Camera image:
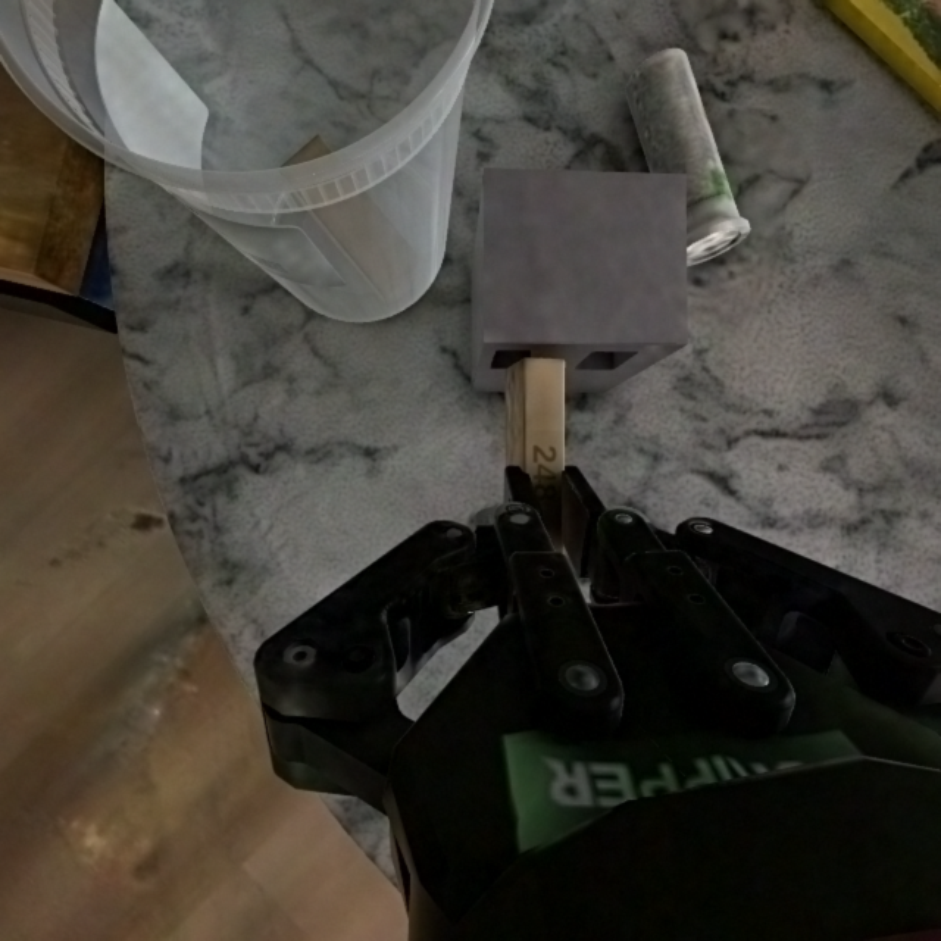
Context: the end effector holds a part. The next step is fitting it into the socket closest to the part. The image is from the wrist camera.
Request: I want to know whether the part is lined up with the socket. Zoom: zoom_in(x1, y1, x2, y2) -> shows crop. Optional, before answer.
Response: zoom_in(430, 290, 650, 510)
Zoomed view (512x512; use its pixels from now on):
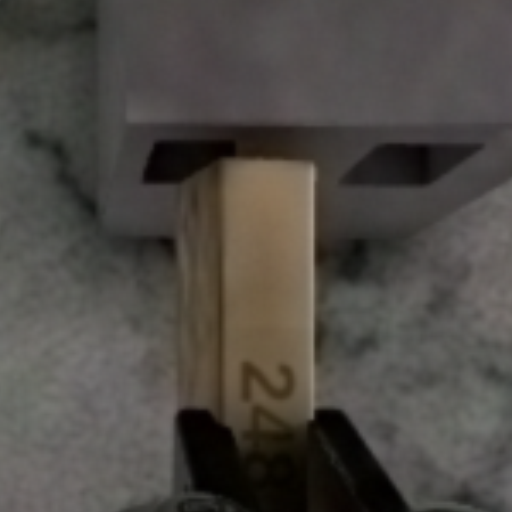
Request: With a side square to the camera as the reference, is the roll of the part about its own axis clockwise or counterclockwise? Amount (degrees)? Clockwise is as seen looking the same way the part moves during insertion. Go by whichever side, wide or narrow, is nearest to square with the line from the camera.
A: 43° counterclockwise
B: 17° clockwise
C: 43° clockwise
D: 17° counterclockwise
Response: B
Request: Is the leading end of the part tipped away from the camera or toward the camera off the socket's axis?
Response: toward
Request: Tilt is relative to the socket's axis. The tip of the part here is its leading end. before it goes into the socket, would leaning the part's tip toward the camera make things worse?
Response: yes
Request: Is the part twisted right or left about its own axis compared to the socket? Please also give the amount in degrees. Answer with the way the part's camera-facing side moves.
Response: 8° right
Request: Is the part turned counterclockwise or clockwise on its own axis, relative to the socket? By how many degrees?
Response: 8° clockwise
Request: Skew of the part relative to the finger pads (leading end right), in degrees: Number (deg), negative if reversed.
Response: 1
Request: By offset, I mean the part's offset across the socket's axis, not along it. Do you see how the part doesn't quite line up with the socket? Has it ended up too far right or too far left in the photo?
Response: It's ended up too far right.
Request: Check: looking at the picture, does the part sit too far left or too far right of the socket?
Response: Too far right
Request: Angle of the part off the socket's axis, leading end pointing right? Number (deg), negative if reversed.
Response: 1
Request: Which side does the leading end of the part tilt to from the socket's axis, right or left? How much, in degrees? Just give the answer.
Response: 1° right
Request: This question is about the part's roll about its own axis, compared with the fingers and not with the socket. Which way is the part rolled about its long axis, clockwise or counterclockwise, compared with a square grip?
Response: clockwise
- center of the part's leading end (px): (241, 172)
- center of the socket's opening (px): (198, 163)
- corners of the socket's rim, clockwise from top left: (155, 140), (265, 141), (234, 184), (139, 183)
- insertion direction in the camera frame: [0.00, -1.00, 0.03]
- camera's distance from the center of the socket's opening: 18.6 cm
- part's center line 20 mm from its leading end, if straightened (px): (241, 305)
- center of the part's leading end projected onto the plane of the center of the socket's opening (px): (241, 150)
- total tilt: 4°
